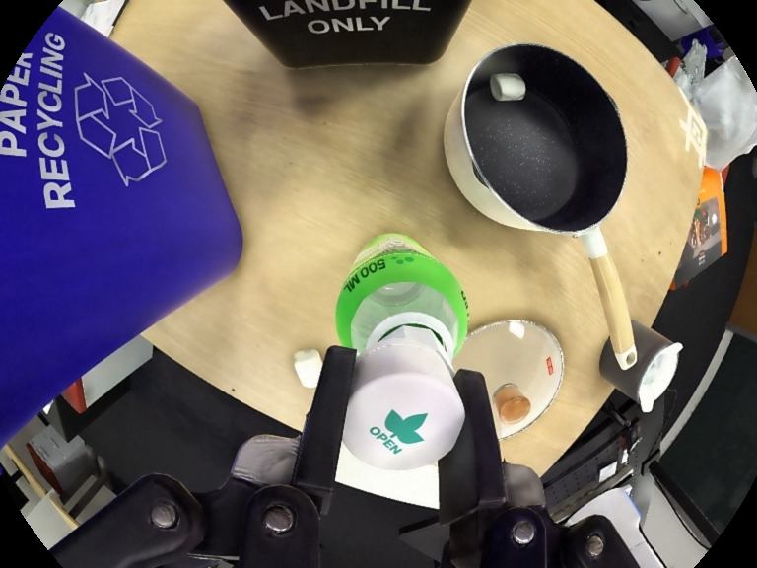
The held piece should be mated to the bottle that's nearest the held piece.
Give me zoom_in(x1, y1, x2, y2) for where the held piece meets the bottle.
zoom_in(310, 280, 500, 470)
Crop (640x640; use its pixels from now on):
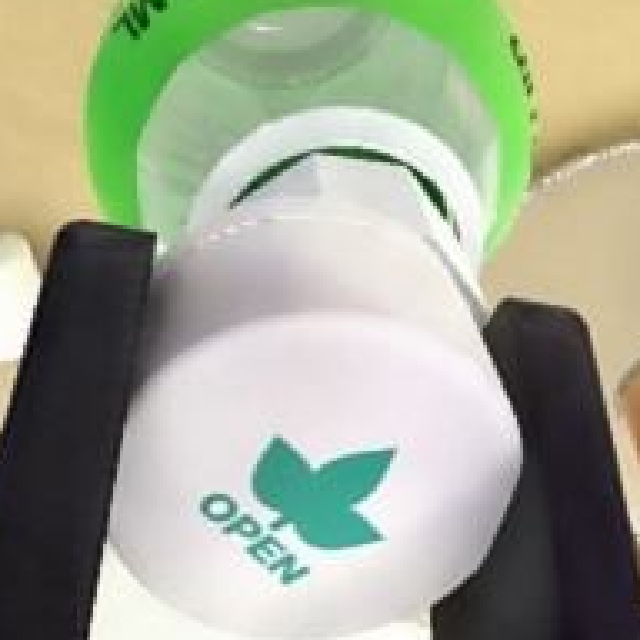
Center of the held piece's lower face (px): (294, 355)
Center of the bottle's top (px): (354, 345)
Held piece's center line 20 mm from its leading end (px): (313, 494)
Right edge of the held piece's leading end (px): (465, 326)
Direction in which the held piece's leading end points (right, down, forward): [0.00, -0.17, 0.99]
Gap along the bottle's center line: 2.9 mm
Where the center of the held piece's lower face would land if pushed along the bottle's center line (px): (293, 337)
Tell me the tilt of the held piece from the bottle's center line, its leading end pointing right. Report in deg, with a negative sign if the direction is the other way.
-1
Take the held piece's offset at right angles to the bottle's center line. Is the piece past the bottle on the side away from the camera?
No
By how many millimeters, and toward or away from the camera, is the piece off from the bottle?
1.8 mm toward the camera.
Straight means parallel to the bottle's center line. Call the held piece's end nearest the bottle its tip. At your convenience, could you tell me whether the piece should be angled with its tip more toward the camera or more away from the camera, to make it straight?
Toward
